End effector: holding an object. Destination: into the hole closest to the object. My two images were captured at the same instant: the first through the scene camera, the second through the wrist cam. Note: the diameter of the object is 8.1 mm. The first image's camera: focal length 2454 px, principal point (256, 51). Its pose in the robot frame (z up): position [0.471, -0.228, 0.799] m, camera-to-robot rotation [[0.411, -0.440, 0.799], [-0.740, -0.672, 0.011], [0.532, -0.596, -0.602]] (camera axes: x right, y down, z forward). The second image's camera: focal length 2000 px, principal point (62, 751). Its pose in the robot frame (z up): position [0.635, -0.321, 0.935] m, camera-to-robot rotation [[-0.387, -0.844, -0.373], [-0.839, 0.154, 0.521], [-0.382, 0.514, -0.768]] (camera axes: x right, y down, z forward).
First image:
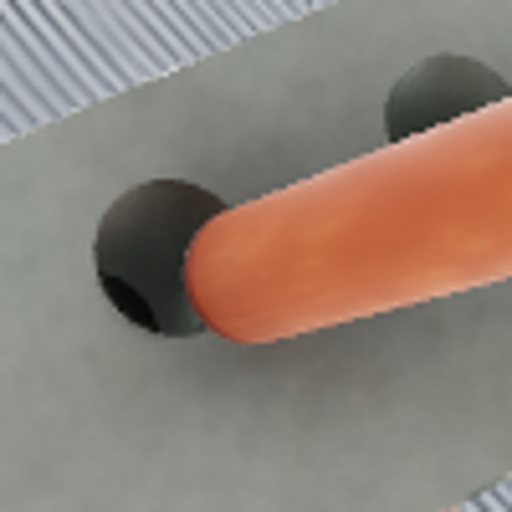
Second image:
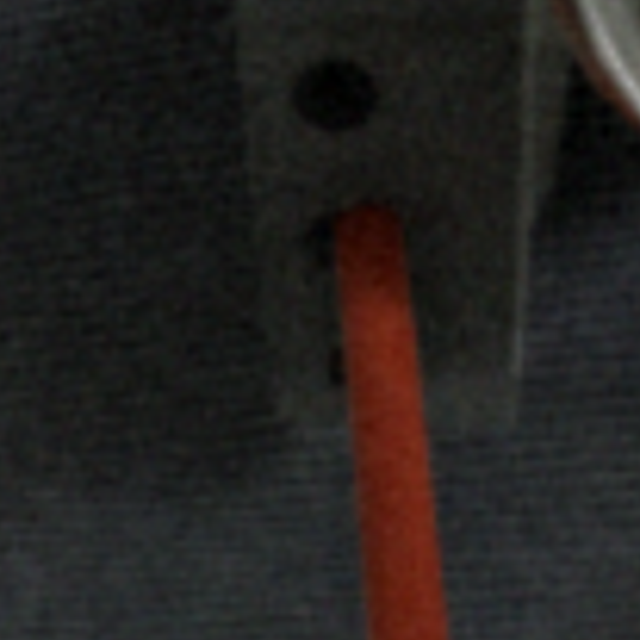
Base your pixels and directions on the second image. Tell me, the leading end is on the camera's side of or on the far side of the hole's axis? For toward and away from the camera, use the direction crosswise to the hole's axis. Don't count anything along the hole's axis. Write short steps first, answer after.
The second image: leading end at (367, 225), hole at (344, 241)
The first image: leading end at (243, 277), hole at (173, 257)
Let g be the gap along the axis, d the offset away from the second image's camera, and s the offset to the right in the second image
s ≈ 2.5 mm
In the second image it looks -2.1 mm out along the axis: 0.67 g + 0.74 d - 0.01 s = -2.1
In the first image it looks 2.1 mm out along the axis: 0.39 g - 0.81 d - 0.43 s = 2.1
Solving: g = 0.8 mm, d = -3.5 mm
So: camera's side
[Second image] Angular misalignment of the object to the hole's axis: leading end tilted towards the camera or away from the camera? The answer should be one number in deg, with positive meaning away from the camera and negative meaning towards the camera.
+2
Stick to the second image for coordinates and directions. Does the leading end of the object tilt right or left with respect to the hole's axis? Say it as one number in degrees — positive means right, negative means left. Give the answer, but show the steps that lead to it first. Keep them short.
Leading end at (367, 225)
50 mm back along its center line: (398, 537)
If it were straight, that would be at (321, 540)
The difference has a component of 75.4 px right
At about 9.35 px/mm, that's 75.4 / 9.35 = 8.1 mm
Its tail end leans asin(8.1 / 50) = 9° that way, so its leading end points left
So: -9
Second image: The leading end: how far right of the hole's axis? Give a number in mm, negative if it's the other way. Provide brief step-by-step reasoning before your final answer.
Leading end at (367, 225), hole at (344, 241)
Gap along the axis ≈ 0.7 mm
Pushed straight in, it lands at (368, 221)
Its miss has a component of 20.5 px right
Scale that way ≈ 8.2 px/mm
Offset = 20.5 / 8.2 = 2.5 mm
So: +2.5
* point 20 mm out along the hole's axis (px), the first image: (278, 151)
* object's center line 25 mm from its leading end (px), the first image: (428, 216)
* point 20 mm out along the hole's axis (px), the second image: (326, 357)
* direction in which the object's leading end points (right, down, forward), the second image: [0.02, -0.82, 0.57]
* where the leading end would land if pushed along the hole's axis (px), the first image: (239, 281)
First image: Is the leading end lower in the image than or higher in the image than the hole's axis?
lower
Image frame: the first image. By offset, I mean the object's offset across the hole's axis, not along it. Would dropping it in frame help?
No
